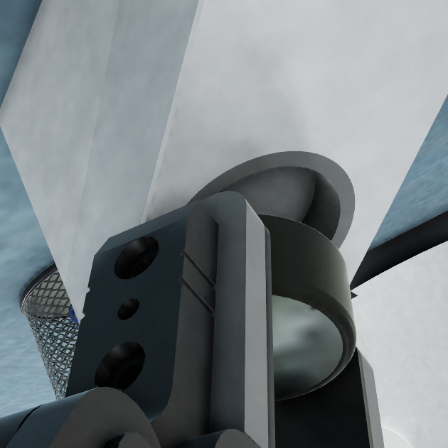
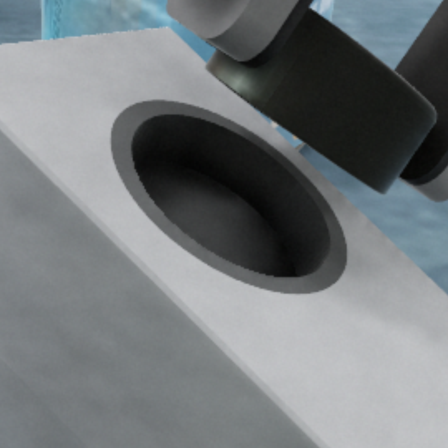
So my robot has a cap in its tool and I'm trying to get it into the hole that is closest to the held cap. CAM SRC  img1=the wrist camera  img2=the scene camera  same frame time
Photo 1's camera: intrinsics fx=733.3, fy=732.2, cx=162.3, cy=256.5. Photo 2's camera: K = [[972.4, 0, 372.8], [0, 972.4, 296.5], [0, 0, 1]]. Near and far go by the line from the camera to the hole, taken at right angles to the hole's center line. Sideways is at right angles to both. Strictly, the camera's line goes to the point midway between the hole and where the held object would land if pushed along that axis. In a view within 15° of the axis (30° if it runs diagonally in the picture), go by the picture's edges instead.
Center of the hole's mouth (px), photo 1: (260, 240)
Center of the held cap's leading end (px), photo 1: (250, 278)
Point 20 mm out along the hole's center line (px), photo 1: (317, 323)
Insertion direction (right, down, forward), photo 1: [-0.35, -0.65, 0.68]
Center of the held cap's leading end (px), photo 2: (292, 137)
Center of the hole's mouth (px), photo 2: (235, 193)
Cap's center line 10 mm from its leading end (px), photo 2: (335, 77)
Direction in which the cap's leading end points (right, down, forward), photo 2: [-0.60, 0.80, 0.09]
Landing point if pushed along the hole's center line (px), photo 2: (258, 183)
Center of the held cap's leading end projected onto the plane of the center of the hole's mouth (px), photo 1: (227, 243)
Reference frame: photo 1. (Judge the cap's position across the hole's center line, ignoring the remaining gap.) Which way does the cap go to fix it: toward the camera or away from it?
Away from the camera, 4.2 mm.
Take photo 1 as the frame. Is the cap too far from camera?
No
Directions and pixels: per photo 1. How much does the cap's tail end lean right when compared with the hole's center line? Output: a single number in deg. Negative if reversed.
-22
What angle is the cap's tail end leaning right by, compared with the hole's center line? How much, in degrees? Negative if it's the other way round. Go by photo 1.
-22
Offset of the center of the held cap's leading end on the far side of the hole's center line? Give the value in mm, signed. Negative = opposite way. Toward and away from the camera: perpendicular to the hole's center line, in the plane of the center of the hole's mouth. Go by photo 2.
+6.1
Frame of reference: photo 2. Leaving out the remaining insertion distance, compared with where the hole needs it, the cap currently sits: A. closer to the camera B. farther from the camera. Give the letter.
B
